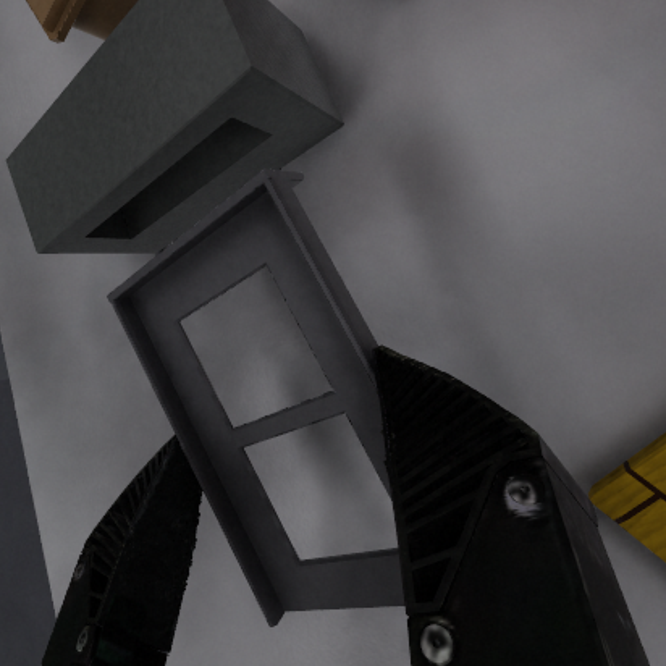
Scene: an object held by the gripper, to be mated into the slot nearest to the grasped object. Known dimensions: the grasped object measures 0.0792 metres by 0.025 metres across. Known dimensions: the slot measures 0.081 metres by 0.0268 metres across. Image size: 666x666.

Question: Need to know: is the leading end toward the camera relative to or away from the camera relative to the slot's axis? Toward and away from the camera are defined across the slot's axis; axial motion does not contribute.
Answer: Toward
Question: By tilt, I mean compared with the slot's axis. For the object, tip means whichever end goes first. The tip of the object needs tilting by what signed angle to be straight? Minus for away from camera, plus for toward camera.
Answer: -2°
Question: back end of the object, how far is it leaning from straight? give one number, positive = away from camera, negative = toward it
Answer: +2°
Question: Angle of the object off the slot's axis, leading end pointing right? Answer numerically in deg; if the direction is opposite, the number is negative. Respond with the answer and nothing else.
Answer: -6
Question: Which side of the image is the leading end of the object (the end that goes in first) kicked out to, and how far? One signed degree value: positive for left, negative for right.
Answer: 6°
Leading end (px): (195, 239)
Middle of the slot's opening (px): (171, 189)
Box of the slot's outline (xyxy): [84, 116, 273, 239]
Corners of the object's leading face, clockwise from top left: (105, 296), (264, 167), (302, 172), (151, 285)
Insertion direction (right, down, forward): [-0.36, -0.92, 0.14]
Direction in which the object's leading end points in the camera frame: [-0.46, -0.88, 0.10]
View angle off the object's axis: 75°
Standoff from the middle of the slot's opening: 26.2 mm
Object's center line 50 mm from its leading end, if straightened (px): (249, 375)
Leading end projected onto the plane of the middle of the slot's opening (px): (169, 172)
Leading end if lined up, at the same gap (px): (195, 251)
